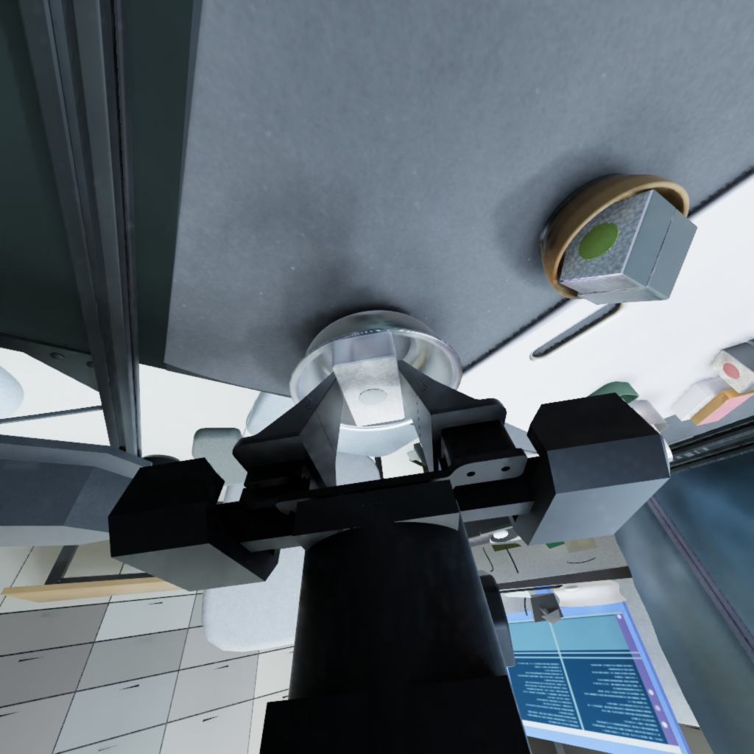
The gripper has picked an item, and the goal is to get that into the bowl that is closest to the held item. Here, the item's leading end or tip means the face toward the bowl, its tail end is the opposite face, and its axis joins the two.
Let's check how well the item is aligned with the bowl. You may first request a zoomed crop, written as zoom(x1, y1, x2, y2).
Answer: zoom(200, 120, 600, 520)
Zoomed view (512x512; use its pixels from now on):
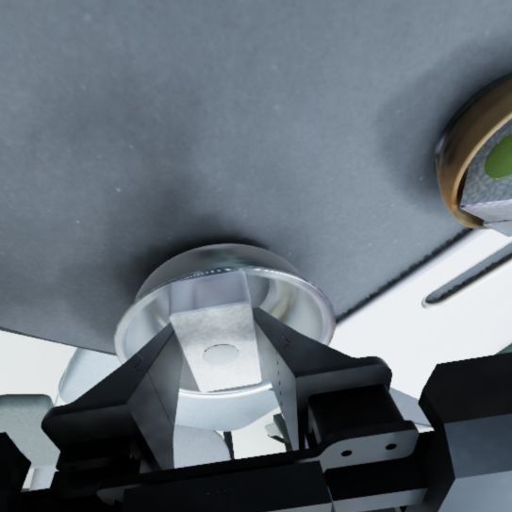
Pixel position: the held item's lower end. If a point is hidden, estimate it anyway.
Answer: (218, 322)
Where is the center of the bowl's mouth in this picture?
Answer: (226, 347)
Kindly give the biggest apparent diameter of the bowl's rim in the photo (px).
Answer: 205
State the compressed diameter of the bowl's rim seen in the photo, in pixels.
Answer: 117
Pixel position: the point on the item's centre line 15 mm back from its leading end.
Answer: (220, 345)
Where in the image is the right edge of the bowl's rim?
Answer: (325, 334)
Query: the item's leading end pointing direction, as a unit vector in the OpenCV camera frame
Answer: [-0.10, -0.78, 0.62]
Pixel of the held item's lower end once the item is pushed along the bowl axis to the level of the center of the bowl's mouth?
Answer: (217, 320)
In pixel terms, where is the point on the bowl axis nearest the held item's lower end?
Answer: (226, 349)
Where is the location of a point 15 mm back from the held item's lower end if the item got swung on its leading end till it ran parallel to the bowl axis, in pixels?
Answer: (220, 345)
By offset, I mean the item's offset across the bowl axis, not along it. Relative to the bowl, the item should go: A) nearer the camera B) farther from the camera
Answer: B
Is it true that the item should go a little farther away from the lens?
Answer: Yes
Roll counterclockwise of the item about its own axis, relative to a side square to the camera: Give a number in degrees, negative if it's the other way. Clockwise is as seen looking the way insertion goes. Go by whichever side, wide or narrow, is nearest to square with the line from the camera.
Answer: +5
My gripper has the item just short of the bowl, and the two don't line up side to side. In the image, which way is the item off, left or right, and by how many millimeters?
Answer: Left, 2.7 mm
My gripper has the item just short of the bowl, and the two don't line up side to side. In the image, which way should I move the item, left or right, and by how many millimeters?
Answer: Right, 2.7 mm
